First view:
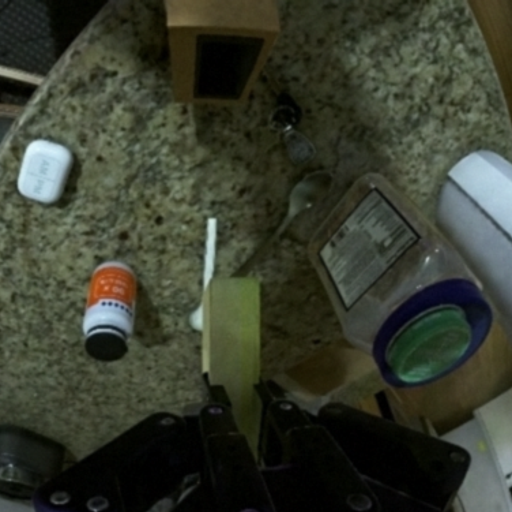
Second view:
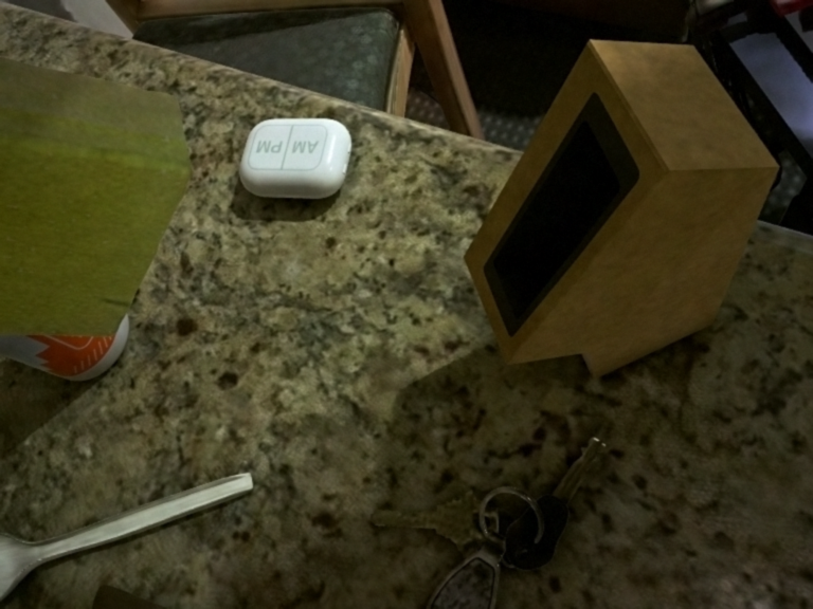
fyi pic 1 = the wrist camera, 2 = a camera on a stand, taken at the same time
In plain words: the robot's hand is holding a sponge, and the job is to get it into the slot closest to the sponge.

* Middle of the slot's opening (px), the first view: [223, 72]
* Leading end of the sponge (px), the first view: [226, 285]
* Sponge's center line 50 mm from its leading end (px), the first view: [227, 383]
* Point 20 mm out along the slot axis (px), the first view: [224, 104]
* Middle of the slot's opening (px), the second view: [547, 230]
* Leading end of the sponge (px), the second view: [147, 230]
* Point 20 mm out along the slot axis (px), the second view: [492, 234]
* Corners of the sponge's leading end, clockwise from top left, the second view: [182, 97], [198, 173], [118, 339], [110, 272]
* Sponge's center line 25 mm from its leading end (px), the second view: [30, 219]
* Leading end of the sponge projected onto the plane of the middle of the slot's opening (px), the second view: [559, 207]
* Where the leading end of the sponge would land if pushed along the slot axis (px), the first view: [221, 65]

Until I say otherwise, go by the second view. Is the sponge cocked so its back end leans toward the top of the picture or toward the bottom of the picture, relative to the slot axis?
Up

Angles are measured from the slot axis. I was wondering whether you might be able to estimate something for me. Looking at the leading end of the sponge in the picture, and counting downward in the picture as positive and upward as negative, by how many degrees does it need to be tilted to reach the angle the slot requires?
-9°

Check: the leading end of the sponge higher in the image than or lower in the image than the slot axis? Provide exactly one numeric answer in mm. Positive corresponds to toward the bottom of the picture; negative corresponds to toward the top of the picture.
-7

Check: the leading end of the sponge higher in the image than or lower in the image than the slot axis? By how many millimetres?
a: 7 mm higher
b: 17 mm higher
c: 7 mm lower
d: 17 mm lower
a

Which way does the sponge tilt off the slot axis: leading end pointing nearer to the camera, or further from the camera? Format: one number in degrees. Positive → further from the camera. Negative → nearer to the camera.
13

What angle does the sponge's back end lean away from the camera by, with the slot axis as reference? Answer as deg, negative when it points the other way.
-13

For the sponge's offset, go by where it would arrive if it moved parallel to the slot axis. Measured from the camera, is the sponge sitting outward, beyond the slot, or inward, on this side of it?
Inward

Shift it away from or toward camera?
Away

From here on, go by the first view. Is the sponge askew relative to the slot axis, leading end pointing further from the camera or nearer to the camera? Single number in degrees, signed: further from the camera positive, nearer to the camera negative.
16

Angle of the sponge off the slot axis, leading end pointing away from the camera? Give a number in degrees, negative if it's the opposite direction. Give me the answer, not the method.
16
